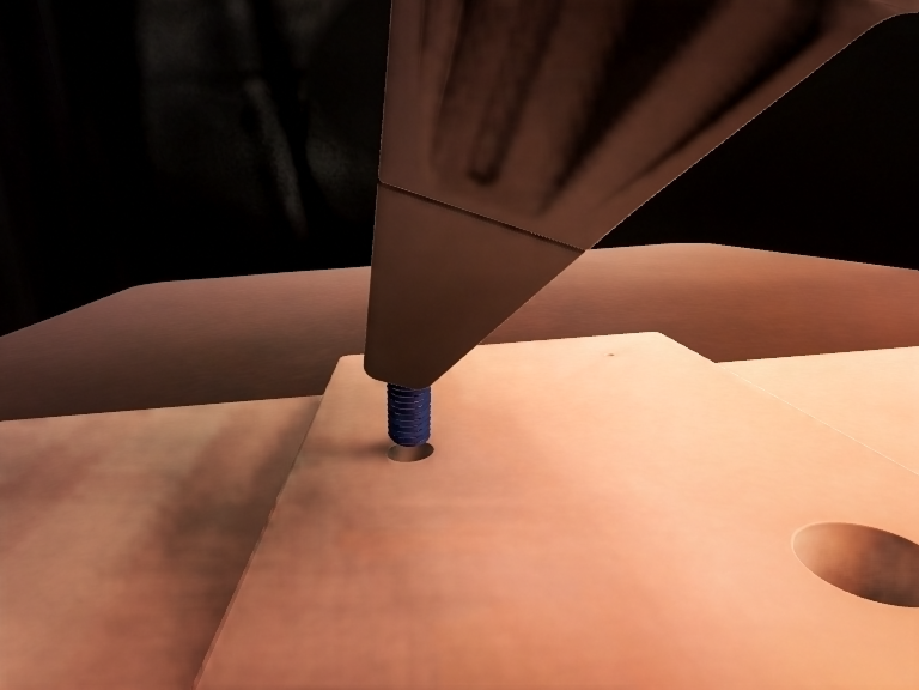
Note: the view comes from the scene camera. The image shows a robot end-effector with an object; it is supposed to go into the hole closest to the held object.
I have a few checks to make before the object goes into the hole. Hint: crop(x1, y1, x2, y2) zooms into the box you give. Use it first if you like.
crop(350, 360, 470, 480)
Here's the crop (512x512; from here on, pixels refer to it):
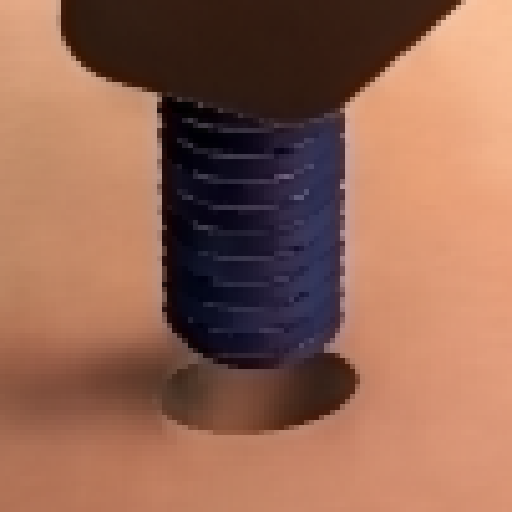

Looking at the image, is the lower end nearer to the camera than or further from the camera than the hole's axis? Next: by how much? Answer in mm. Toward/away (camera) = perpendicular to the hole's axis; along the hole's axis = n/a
0.1 mm nearer

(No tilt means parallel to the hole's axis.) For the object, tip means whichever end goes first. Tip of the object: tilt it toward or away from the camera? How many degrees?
Toward, 13°

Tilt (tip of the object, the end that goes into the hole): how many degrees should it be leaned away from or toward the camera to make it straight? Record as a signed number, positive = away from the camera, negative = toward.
-13°

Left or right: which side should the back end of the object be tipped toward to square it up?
Left

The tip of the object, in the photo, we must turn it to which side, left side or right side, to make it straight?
right
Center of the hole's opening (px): (258, 385)
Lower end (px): (253, 316)
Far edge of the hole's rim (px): (254, 344)
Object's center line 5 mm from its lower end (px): (252, 225)
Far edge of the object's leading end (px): (250, 263)
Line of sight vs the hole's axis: 65°
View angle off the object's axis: 53°
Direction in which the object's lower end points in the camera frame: [-0.04, 0.88, 0.47]
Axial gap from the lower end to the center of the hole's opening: 3.4 mm
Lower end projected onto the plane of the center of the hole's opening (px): (259, 386)
